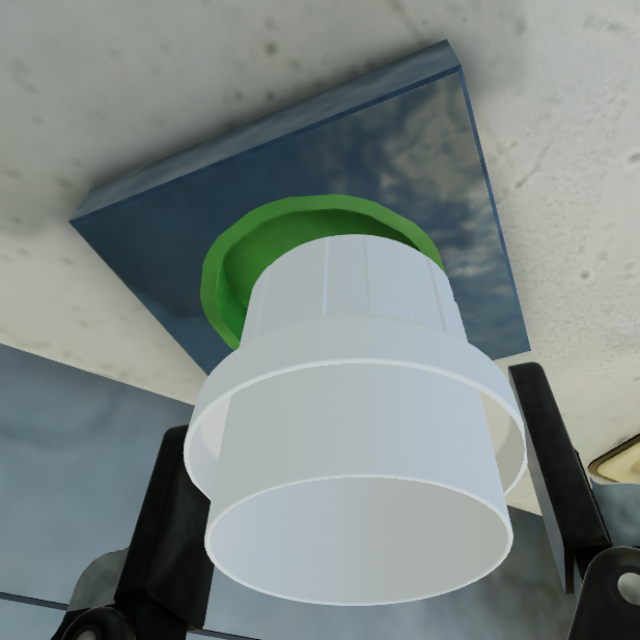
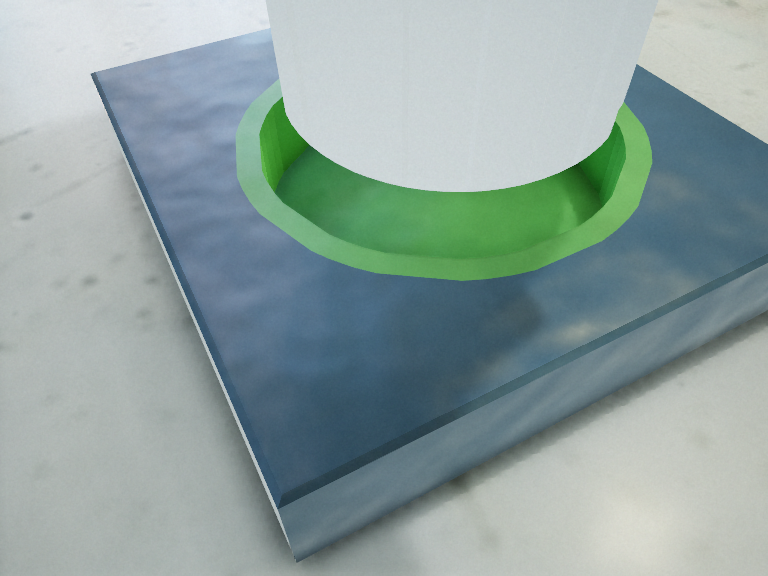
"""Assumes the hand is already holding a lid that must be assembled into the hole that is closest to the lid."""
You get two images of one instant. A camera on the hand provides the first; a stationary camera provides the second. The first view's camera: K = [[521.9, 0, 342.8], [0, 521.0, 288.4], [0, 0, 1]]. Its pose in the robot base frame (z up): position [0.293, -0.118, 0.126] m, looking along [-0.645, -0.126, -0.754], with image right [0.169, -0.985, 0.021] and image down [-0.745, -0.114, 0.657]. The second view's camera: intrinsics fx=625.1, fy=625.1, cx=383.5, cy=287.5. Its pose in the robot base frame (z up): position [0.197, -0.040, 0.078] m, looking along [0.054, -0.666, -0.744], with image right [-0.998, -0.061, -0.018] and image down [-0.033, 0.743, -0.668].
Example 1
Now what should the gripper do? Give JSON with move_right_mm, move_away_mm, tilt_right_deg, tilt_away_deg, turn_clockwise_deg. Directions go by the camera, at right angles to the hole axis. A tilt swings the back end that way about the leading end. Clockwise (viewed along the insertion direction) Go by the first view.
{"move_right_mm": -7.7, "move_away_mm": -3.0, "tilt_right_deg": 1, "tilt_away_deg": 0, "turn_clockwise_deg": 0}
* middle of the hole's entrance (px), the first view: (324, 300)
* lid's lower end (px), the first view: (352, 315)
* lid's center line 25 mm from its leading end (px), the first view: (354, 385)
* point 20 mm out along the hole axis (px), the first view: (324, 353)
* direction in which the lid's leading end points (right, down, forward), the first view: [-0.01, -0.66, 0.75]
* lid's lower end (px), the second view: (448, 89)
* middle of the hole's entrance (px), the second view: (439, 130)
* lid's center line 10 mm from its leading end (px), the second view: (452, 34)
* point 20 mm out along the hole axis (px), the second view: (445, 14)
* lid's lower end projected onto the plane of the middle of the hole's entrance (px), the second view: (447, 104)
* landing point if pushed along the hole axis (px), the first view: (351, 307)
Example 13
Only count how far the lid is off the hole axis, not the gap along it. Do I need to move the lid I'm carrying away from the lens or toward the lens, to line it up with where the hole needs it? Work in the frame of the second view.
I need to move it toward the lens.
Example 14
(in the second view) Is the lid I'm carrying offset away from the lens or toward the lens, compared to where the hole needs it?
It's offset away from the lens.
